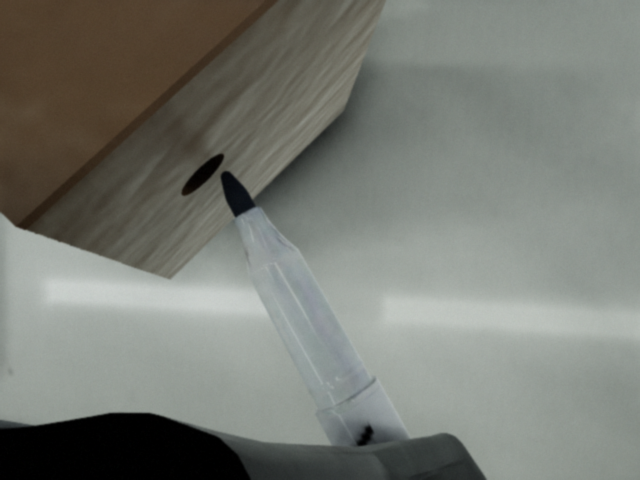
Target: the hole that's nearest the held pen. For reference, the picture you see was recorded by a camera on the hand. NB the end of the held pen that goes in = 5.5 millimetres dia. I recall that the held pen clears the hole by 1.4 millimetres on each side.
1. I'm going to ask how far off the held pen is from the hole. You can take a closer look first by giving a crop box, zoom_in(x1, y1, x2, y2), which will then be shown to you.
zoom_in(60, 30, 390, 360)
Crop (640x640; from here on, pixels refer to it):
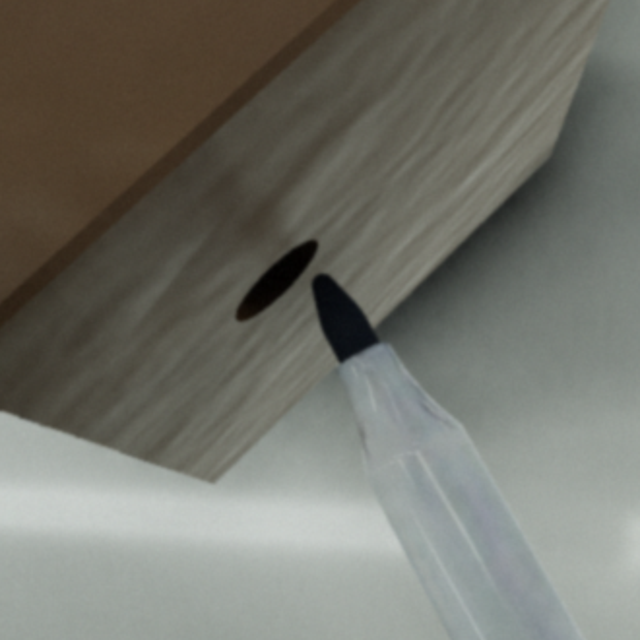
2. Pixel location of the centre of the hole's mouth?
[277, 281]
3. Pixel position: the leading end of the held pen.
[317, 275]
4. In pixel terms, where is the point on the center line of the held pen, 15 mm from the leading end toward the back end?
[414, 452]
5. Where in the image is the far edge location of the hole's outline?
[287, 289]
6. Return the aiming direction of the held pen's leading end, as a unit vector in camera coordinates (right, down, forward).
[-0.48, -0.87, 0.07]
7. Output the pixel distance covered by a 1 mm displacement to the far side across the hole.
3.3
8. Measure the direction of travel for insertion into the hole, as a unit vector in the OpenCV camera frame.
[-0.72, -0.70, 0.02]
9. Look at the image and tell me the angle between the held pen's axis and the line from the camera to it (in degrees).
76
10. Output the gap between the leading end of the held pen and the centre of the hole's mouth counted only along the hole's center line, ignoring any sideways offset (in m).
0.0018
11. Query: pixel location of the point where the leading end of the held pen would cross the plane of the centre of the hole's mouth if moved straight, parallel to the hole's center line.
[300, 258]
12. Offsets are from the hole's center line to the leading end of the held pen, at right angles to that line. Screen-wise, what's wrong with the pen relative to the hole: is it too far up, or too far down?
It's too far up on the screen.
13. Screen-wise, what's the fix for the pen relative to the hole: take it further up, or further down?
Take it further down on the screen.
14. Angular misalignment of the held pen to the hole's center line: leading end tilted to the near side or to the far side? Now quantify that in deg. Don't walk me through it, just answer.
2° to the far side
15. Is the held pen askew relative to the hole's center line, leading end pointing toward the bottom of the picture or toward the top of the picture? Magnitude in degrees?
17° up
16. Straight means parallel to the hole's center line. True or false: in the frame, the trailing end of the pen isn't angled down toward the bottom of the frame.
False
